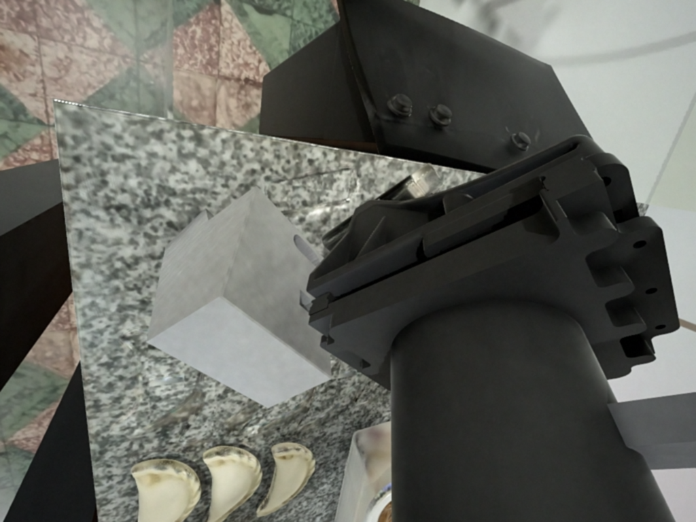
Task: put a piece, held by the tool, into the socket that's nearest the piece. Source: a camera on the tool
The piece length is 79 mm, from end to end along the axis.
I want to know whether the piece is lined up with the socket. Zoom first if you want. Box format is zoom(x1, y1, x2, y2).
zoom(230, 160, 440, 370)
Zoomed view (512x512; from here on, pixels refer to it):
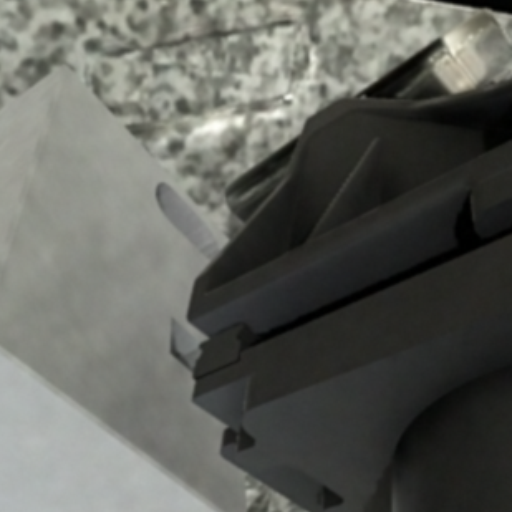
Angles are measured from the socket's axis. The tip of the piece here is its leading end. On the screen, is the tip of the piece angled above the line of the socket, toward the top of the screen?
No
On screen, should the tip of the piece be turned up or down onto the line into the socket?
up
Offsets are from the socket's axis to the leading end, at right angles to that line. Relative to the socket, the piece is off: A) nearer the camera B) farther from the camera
B
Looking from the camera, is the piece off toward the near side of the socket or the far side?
Far side
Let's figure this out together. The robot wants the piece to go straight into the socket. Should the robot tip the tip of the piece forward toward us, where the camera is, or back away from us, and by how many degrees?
Forward toward us, 6 degrees.
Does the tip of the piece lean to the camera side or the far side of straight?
It leans to the far side, by 6°.
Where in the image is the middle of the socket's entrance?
(189, 223)
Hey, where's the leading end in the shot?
(250, 219)
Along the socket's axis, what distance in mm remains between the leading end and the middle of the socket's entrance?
13.1 mm
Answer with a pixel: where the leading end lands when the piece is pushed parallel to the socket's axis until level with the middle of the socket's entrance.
(211, 242)
